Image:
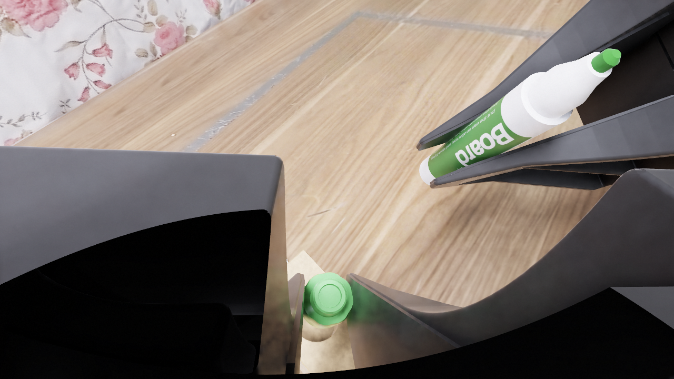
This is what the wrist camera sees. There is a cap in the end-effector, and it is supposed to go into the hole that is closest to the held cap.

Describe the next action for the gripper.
Swing the cap's back end 5 degrees toward the top of the picture, pivoting on its leading end. Then slide it straight in.

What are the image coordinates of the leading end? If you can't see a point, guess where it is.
(323, 303)

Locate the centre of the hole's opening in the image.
(316, 316)

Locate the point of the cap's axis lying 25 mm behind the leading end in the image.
(329, 296)

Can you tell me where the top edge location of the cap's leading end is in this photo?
(323, 280)

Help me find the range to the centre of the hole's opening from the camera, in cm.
17.1 cm

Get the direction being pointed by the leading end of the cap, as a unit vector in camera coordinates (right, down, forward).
[-0.11, 0.39, 0.92]

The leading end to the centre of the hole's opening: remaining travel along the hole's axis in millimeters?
Hard to tell when looking along the axis: about 16 to 34 mm. A look from the side would settle it.

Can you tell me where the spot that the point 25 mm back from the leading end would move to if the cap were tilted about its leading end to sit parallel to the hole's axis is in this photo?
(331, 289)

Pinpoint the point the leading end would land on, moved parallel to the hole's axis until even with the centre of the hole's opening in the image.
(316, 316)

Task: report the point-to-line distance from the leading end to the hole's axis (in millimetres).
0 mm
